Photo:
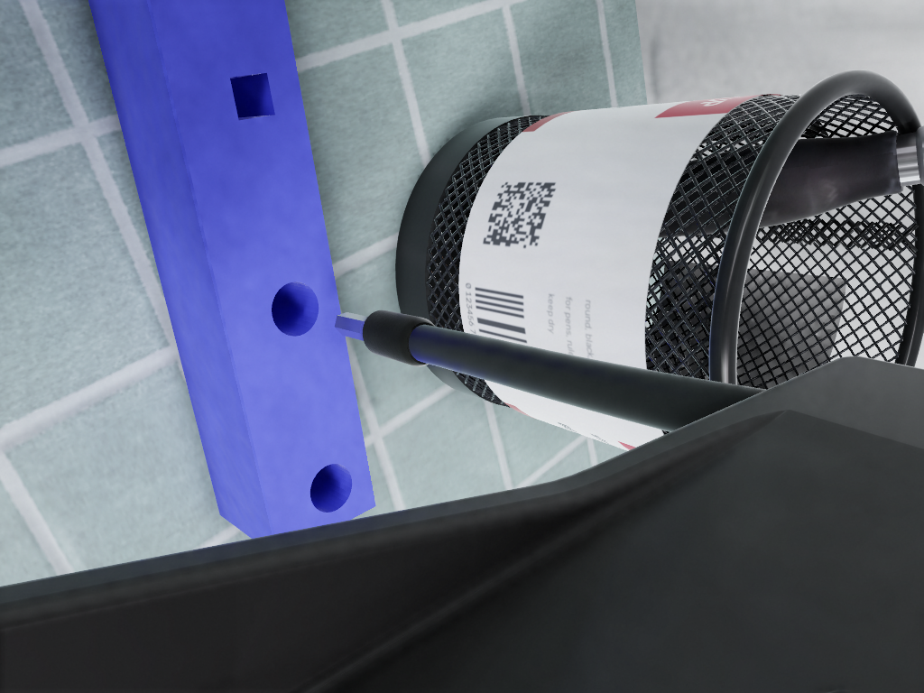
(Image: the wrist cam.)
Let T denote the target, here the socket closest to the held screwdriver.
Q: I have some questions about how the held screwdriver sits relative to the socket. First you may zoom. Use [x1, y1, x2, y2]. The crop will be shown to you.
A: [180, 190, 470, 480]
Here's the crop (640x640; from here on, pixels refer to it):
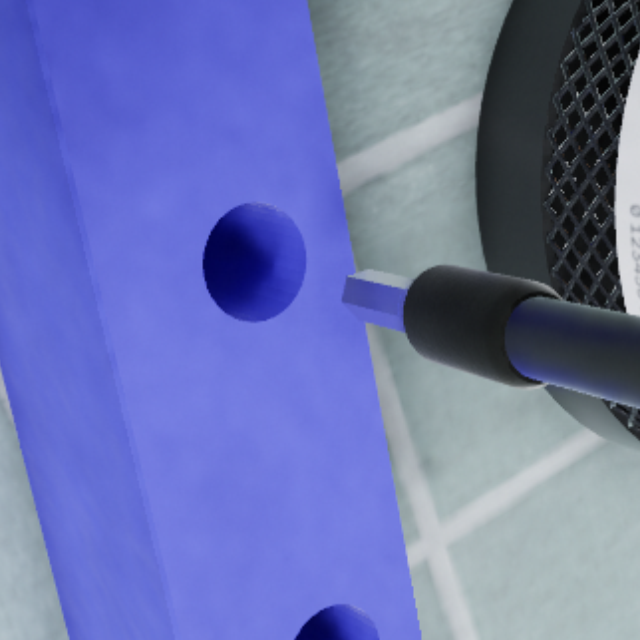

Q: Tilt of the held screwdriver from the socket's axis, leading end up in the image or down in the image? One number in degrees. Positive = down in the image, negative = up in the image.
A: 1

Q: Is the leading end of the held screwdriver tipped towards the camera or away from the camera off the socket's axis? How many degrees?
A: away, 10 degrees

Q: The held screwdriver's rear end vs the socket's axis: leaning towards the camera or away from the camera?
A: towards

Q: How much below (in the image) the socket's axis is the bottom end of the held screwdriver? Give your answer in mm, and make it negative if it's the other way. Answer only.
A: 0

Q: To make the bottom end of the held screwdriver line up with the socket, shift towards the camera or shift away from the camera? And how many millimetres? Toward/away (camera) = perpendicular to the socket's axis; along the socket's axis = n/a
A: towards, 5 mm

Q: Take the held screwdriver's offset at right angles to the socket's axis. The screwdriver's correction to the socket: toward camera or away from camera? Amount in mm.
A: Toward camera, 5 mm.

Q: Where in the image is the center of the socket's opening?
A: (255, 262)

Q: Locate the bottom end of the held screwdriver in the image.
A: (360, 293)

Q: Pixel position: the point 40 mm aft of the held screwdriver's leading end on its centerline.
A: (604, 347)

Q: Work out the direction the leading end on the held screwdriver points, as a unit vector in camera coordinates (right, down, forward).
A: [-0.54, -0.12, 0.83]

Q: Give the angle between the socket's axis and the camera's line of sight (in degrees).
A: 31 degrees

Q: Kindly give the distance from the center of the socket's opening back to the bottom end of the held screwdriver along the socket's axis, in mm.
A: 9 mm

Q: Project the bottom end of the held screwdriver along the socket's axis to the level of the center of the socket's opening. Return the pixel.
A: (302, 277)
